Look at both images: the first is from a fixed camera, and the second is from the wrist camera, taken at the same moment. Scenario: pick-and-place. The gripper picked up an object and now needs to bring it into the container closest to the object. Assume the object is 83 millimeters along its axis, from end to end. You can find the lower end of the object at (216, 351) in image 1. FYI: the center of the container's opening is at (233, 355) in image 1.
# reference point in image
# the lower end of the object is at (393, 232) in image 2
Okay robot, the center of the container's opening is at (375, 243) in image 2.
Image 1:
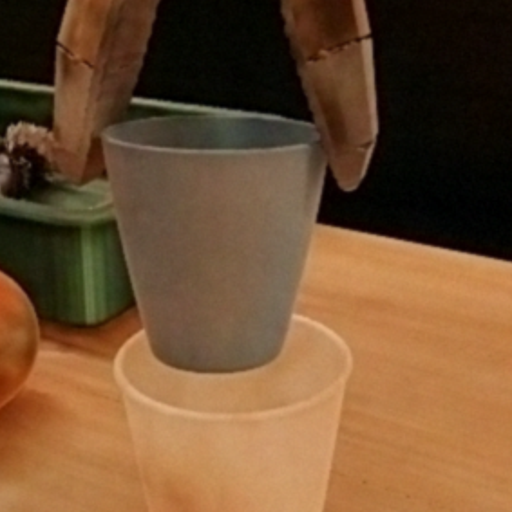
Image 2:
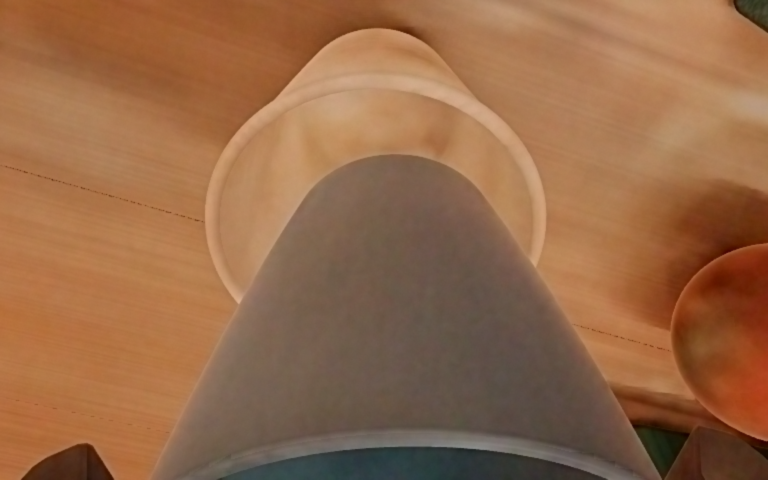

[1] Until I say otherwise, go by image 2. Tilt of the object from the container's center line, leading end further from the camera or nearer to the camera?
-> nearer
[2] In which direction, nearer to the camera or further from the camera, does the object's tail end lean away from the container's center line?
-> further
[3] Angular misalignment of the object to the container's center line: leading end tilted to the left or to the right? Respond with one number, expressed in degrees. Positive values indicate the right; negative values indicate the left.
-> -1
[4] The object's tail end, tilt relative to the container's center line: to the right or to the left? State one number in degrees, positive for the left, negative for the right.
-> -1
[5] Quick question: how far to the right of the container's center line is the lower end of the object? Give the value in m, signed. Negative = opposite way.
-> 0.005
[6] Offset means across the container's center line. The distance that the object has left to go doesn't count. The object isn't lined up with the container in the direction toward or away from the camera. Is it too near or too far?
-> Too near
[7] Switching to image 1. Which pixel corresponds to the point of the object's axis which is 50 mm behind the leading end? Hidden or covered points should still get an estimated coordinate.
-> (216, 220)
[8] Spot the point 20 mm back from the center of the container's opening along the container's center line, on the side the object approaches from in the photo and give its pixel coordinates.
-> (233, 307)
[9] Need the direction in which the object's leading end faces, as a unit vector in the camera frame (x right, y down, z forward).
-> [-0.01, 0.98, 0.21]
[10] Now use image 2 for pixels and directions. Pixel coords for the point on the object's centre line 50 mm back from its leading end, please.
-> (398, 402)
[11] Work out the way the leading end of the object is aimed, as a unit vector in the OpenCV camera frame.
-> [-0.01, -0.65, 0.76]
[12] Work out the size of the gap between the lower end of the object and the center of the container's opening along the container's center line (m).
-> 0.005 m
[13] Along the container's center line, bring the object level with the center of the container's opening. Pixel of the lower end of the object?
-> (393, 222)
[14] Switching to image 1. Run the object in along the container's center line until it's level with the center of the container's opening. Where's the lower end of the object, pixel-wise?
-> (217, 362)
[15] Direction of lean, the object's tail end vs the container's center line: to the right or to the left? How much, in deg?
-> right, 1°
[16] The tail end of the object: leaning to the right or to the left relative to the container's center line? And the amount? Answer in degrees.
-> right, 1°
